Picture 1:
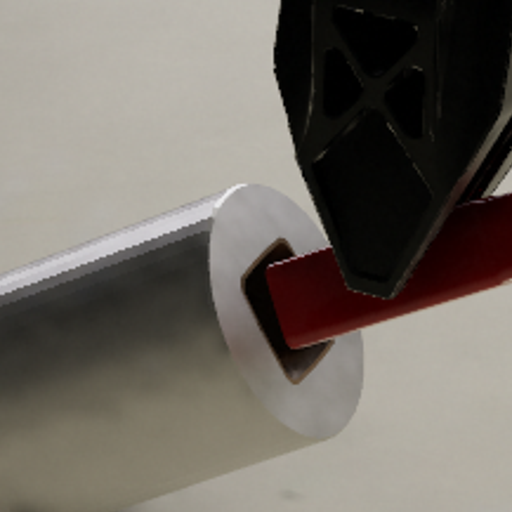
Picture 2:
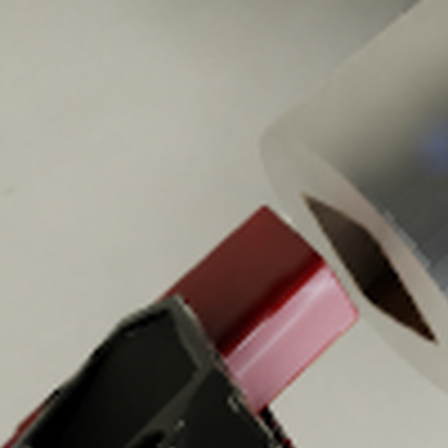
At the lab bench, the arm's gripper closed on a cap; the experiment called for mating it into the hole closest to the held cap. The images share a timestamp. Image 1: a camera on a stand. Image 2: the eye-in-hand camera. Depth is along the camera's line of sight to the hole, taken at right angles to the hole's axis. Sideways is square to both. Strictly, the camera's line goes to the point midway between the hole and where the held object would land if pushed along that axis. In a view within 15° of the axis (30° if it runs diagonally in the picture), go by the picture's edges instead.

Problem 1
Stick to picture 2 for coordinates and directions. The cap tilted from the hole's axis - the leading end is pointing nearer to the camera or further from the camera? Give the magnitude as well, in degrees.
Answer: 5° nearer

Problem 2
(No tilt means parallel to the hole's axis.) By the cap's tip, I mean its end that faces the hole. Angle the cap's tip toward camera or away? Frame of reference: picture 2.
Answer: away

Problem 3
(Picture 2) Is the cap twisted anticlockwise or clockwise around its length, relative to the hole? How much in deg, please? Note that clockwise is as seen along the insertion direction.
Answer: 18° clockwise

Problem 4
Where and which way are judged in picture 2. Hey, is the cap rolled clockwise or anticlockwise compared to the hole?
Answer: Clockwise

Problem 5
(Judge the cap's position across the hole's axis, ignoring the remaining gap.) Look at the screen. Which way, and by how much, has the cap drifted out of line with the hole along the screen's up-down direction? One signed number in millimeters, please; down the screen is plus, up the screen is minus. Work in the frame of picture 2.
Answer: -4.1 mm

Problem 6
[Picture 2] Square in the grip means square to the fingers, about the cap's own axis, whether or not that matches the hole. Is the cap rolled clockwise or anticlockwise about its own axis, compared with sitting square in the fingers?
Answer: Clockwise

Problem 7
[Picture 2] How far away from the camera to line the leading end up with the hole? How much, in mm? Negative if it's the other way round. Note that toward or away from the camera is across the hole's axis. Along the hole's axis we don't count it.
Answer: 5.0
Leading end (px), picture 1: (293, 304)
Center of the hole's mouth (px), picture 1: (288, 310)
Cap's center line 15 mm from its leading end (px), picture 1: (399, 271)
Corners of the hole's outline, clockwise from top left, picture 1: (283, 236), (336, 337), (292, 386), (239, 283)
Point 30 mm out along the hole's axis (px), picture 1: (488, 239)
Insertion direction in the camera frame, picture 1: [-0.83, 0.28, 0.48]
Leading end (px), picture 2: (312, 259)
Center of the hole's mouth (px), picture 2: (368, 268)
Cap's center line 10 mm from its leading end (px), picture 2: (230, 335)
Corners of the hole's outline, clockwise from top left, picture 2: (298, 191), (371, 230), (441, 348), (366, 302)
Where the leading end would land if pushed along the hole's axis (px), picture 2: (350, 226)
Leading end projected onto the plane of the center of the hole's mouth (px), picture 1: (261, 315)

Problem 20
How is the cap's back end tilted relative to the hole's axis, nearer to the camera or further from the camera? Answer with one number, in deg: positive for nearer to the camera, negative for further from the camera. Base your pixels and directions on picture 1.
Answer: -5

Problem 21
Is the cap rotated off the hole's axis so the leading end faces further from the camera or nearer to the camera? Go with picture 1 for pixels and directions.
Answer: Nearer
